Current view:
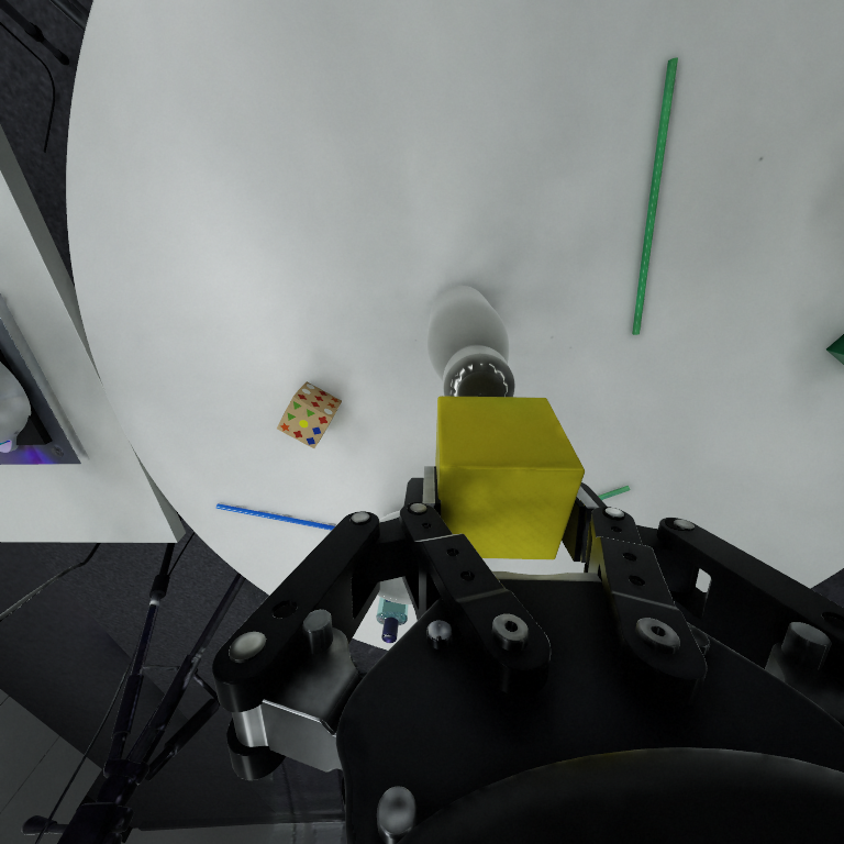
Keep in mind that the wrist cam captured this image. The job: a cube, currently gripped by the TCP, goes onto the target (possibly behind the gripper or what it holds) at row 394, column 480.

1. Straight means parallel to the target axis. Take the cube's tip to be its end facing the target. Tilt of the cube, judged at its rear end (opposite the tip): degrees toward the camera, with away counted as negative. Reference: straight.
-7°

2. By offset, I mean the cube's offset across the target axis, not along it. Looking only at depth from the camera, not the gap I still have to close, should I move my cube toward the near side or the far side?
Toward the near side.

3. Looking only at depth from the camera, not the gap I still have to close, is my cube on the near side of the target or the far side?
It's on the far side.

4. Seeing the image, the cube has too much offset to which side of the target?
The left

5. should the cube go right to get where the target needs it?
yes
